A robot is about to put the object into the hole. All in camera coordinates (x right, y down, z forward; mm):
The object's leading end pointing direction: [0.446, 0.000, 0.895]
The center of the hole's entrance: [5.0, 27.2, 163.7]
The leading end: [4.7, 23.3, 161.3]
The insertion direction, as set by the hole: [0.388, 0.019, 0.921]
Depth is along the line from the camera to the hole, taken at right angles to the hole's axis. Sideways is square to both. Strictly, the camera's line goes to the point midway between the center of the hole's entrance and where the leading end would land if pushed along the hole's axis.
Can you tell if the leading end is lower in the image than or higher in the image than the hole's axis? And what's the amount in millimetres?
higher, 3.3 mm

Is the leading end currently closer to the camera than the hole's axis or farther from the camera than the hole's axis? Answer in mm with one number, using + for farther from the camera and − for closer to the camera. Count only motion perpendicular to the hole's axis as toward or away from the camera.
-2.0

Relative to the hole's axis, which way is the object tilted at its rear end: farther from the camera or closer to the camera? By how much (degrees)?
farther, 4°
